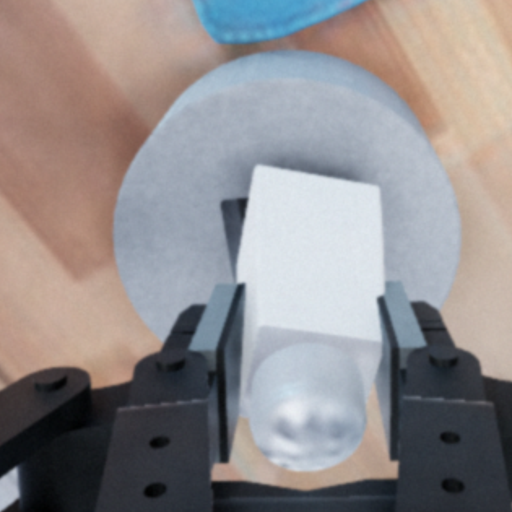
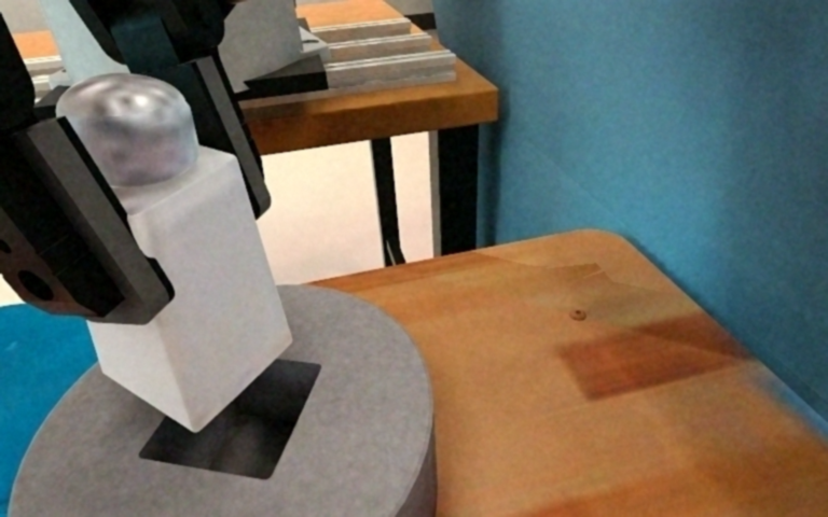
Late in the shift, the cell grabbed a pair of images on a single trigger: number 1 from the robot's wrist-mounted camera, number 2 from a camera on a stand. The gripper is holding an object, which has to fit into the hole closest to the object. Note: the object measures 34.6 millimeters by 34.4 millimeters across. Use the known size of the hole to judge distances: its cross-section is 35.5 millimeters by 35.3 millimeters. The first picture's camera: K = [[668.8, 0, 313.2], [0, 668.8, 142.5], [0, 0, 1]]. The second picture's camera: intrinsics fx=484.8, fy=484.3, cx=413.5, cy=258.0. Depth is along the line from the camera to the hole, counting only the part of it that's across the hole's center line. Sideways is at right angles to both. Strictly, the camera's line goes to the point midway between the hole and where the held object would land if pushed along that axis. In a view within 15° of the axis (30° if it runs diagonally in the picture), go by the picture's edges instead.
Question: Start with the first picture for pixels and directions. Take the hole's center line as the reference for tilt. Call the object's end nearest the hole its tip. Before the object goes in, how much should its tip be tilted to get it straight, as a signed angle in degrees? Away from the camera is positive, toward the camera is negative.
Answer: +7°

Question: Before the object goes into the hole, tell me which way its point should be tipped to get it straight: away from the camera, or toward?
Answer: Away

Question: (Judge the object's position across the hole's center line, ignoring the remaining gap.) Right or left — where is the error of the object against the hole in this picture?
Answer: Right

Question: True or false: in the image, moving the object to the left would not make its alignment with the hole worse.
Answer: True

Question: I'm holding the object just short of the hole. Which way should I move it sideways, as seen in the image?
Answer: Left.

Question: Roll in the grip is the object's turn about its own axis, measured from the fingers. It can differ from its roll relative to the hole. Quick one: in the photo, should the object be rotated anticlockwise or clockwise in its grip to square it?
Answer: It should be rotated anticlockwise in its grip.

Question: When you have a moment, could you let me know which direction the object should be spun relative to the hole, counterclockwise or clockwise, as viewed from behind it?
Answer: Counterclockwise

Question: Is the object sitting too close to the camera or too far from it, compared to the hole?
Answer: Too close

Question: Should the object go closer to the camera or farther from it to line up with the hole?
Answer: Farther
